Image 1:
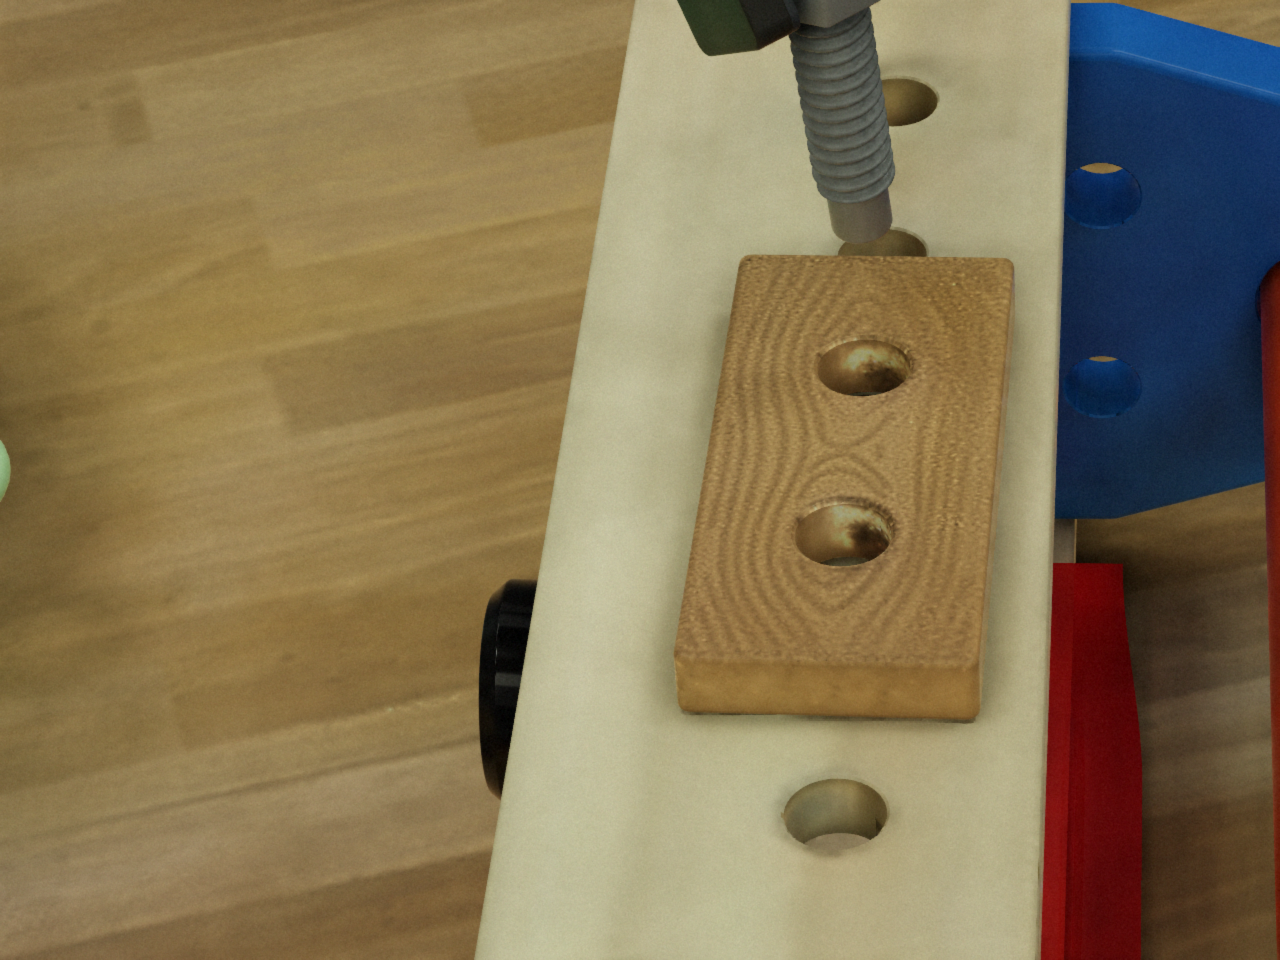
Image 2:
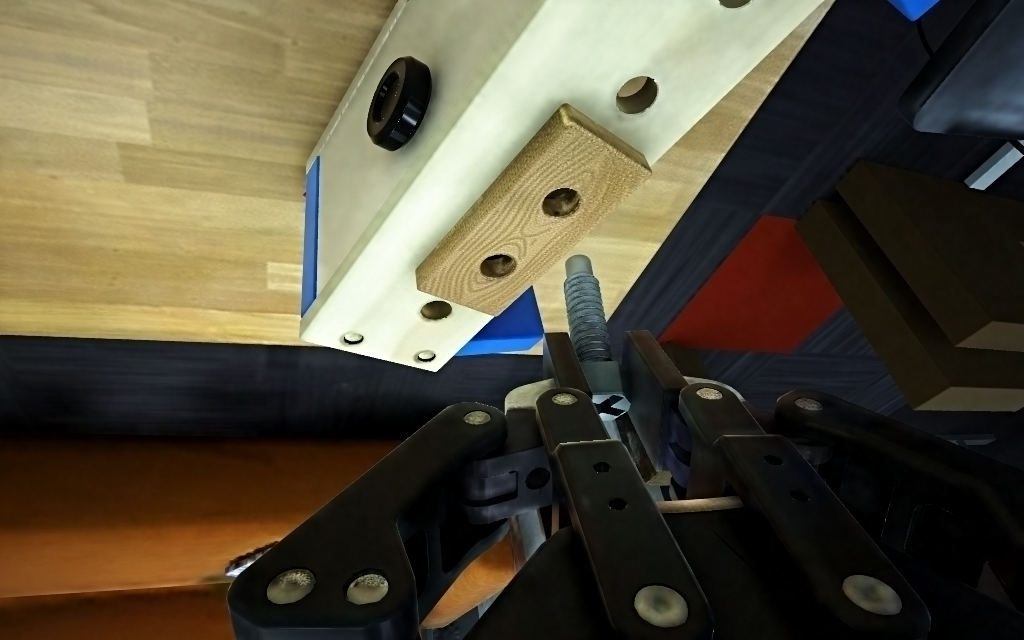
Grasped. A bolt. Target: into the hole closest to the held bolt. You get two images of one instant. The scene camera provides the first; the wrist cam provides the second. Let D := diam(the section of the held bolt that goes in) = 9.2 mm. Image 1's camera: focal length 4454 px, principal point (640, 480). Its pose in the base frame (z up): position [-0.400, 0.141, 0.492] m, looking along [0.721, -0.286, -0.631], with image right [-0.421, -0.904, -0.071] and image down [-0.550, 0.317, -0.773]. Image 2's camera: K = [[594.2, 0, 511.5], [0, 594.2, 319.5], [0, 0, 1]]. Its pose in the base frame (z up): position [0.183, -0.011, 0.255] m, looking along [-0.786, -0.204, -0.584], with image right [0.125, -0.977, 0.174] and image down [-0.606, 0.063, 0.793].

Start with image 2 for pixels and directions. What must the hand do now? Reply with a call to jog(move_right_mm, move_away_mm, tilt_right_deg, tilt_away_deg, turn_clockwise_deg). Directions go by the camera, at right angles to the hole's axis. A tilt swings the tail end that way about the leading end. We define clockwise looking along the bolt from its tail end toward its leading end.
jog(0.9, -1.8, 7, 1, 0)
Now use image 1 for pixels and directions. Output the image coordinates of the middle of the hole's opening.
(863, 365)
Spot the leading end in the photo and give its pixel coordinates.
(862, 225)
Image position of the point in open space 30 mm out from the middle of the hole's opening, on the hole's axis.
(855, 192)
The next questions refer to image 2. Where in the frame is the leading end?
(577, 262)
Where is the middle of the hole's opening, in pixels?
(561, 203)
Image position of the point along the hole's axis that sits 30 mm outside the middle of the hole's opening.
(582, 268)
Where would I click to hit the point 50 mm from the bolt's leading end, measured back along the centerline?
(599, 401)
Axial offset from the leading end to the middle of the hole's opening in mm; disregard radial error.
25.7 mm
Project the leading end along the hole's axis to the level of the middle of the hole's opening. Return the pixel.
(560, 207)
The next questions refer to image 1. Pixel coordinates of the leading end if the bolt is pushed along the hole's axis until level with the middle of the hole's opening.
(869, 372)
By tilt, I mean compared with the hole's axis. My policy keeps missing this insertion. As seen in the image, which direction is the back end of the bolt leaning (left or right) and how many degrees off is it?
Left, 5 degrees
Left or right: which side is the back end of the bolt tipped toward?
Left
